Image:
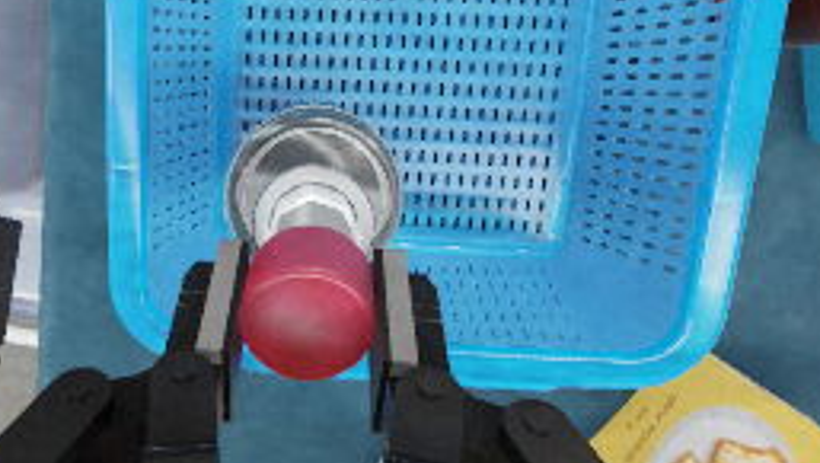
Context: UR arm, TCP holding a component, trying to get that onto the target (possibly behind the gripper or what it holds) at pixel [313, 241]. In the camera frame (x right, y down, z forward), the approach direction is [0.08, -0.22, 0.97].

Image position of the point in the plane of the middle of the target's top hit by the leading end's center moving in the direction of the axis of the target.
(310, 270)
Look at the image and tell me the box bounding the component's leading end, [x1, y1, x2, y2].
[249, 225, 372, 332]
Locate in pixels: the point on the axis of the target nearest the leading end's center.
(313, 250)
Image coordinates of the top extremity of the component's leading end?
(310, 225)
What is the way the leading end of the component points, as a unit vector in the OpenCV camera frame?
[0.10, -0.47, 0.88]
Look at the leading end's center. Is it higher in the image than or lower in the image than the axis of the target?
Lower
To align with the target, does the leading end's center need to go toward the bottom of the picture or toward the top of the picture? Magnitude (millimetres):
Up, 7 mm
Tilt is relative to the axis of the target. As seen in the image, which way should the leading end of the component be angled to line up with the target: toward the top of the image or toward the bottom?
bottom
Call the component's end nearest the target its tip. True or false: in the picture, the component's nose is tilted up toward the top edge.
True
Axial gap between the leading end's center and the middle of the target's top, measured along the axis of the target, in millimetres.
Hard to tell when looking along the axis: probably 0 to 15 mm. A side view would help.
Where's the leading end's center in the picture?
(310, 280)
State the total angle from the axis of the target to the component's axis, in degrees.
15.1°
